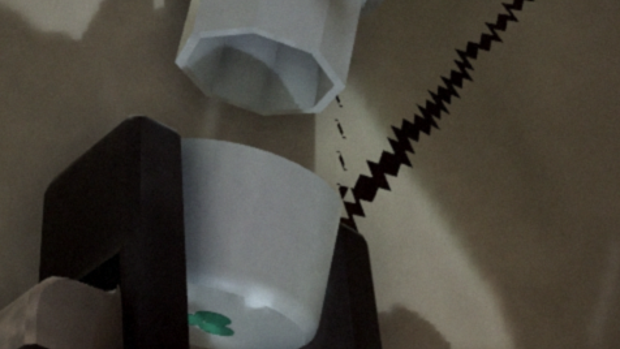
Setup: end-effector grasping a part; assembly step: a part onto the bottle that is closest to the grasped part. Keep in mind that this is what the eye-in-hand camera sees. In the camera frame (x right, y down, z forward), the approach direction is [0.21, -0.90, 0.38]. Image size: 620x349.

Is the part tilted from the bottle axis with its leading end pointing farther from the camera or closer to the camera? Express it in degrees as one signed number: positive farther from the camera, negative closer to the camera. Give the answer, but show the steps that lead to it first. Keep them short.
If it were straight, the part would be seen about 67° from end-on
It's seen about 67° from end-on
Its tail end leans 67 - 67 = 0°
Answer: 0

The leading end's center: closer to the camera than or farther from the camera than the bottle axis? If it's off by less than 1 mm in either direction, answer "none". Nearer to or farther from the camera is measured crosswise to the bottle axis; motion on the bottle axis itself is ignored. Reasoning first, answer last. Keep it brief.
Leading end at [235, 191], bottle at [258, 74]
Gap along the axis ≈ 17.4 mm
Pushed straight on, it lands at [260, 83]
Its miss has a component of 8.5 px farther from the camera
Scale that way ≈ 3.4 px/mm
Offset = 8.5 / 3.4 = 2.5 mm
Answer: Farther

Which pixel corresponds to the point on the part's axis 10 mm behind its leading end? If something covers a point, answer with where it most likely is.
[219, 257]

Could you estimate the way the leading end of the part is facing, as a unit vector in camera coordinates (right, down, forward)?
[0.21, -0.90, 0.38]

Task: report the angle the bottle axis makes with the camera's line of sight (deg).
61

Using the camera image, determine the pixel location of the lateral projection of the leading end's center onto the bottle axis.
[232, 183]
